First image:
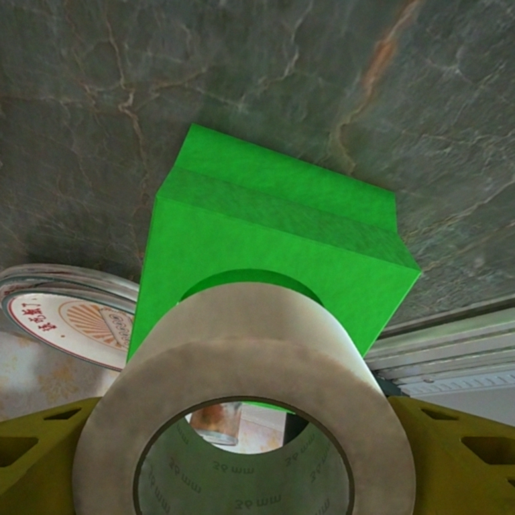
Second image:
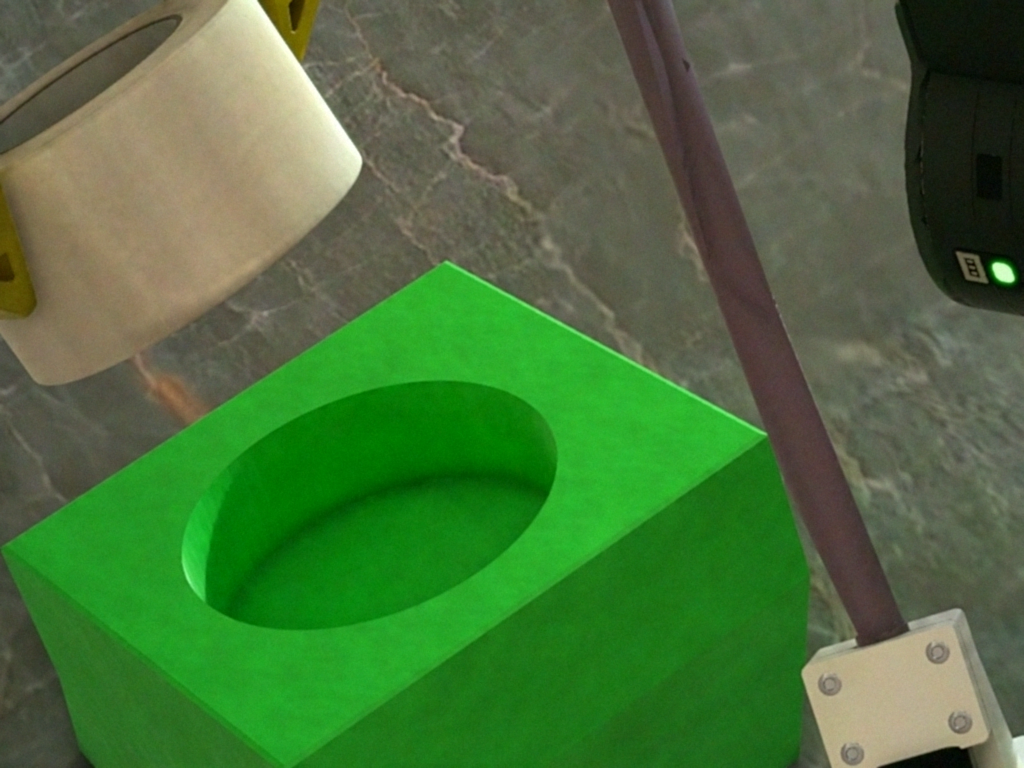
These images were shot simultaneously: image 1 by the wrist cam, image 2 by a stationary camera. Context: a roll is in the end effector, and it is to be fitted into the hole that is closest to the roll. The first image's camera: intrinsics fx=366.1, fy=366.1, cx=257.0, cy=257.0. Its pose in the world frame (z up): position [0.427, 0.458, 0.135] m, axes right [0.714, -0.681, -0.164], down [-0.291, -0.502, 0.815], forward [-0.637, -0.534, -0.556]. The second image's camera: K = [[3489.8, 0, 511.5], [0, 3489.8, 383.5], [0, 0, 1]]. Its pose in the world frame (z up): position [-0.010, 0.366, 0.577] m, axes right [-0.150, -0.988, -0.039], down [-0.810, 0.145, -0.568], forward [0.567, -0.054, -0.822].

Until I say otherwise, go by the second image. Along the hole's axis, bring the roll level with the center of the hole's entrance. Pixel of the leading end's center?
(281, 476)
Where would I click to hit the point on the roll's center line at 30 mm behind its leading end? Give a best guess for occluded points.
(96, 121)
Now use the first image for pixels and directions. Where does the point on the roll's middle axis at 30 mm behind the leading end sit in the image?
(245, 471)
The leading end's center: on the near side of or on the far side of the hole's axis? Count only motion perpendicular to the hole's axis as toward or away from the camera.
near side
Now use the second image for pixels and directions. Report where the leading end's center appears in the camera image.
(197, 267)
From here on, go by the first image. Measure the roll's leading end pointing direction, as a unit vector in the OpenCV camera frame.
[0.00, -0.19, 0.98]
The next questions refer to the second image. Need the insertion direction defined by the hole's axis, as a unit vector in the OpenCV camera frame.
[0.27, 0.79, 0.55]
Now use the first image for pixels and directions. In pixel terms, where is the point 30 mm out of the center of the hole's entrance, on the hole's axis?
(248, 393)
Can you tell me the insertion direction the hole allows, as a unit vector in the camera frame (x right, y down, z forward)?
[0.01, -0.54, 0.84]
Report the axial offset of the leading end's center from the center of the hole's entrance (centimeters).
4.5 cm
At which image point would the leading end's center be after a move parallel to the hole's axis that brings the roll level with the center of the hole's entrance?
(252, 294)
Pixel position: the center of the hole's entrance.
(250, 333)
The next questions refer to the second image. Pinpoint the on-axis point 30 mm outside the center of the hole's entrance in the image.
(314, 360)
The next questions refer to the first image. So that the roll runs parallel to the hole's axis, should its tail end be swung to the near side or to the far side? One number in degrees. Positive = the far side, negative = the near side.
+21
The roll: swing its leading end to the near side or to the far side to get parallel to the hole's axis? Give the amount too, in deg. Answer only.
near side, 21°
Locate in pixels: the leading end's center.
(248, 392)
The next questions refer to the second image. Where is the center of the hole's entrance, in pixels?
(368, 500)
